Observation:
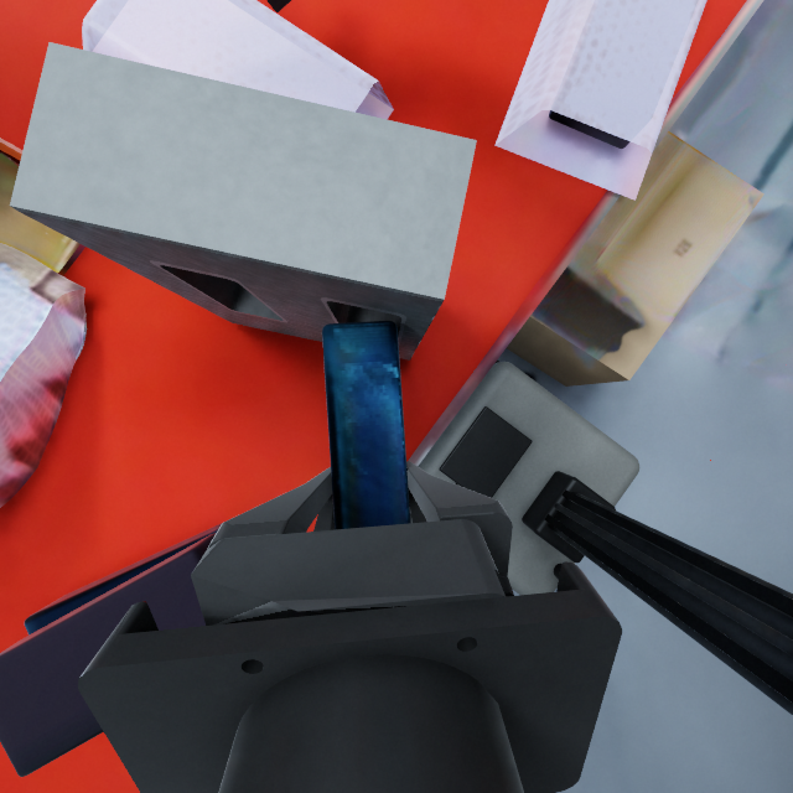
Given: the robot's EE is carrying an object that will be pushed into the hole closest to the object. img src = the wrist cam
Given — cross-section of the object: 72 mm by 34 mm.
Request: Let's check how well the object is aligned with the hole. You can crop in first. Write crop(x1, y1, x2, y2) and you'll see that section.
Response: crop(140, 230, 550, 640)
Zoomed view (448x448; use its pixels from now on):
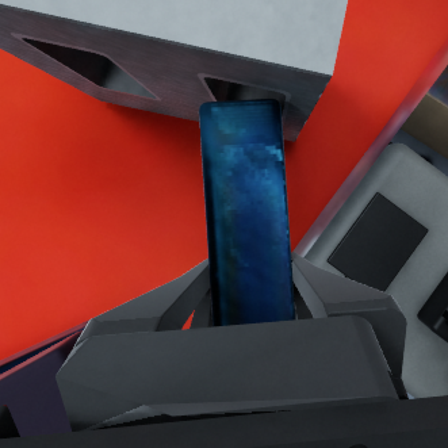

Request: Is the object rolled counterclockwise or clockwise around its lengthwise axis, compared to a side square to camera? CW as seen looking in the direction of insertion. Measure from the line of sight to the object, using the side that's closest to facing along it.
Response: counterclockwise

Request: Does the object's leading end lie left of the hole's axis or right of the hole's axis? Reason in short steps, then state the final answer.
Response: Leading end at (243, 114), hole at (249, 105)
Gap along the axis ≈ 5.8 mm
Pushed straight in, it lands at (245, 103)
Its miss has a component of 3.7 px left
Scale that way ≈ 2.01 px/mm
Offset = 3.7 / 2.01 = 1.8 mm
Answer: left

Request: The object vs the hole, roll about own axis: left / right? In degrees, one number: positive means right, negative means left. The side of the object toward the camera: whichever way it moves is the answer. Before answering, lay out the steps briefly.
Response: Across its leading end, its midline runs from (210, 116) to (275, 113)
Matched to the hole, that would run from (211, 116) to (275, 112)
So it's rolled about 1° right
Answer: 1

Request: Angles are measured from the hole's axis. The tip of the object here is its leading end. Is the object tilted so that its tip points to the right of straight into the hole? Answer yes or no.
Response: no

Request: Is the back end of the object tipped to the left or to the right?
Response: right
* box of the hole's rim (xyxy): [201, 75, 286, 125]
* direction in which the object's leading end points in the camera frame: [-0.07, -1.00, 0.00]
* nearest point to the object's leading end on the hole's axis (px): (246, 116)
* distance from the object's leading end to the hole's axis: 3.1 mm
